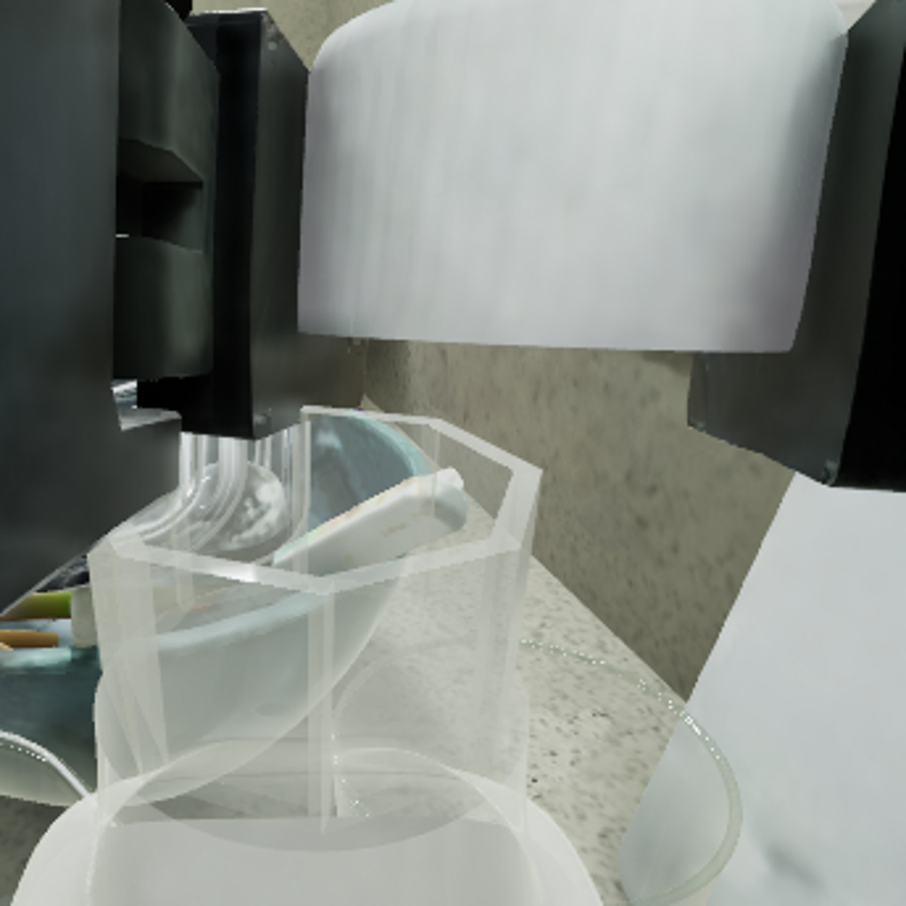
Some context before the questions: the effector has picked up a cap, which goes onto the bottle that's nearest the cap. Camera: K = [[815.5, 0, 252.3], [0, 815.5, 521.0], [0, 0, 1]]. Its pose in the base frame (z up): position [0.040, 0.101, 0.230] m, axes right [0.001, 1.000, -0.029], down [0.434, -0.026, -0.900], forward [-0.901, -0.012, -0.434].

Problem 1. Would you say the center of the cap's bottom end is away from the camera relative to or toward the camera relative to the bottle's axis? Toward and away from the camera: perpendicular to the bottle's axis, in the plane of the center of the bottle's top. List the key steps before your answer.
Bottom at (524,338), bottle at (308,475)
Gap along the axis ≈ 4.0 mm
Pushed straight on, it lands at (517,396)
Its miss has a component of 86.1 px away from the camera
Scale that way ≈ 5.44 px/mm
Offset = 86.1 / 5.44 = 15.8 mm
So: away
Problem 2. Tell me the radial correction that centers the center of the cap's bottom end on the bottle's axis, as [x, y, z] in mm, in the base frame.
[13.0, -15.1, 0.0]
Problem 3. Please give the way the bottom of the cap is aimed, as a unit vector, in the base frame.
[0.19, -0.06, -0.98]
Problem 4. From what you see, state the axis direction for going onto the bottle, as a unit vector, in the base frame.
[0.00, 0.00, -1.00]
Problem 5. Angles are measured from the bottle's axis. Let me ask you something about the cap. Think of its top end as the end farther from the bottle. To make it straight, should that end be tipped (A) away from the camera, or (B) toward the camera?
B
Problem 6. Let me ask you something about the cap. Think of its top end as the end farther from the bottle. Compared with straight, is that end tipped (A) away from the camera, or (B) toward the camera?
A
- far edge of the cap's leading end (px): (504,333)
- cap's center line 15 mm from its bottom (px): (551,89)
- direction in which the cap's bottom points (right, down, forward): [-0.03, 0.97, 0.25]
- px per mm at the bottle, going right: 18.3
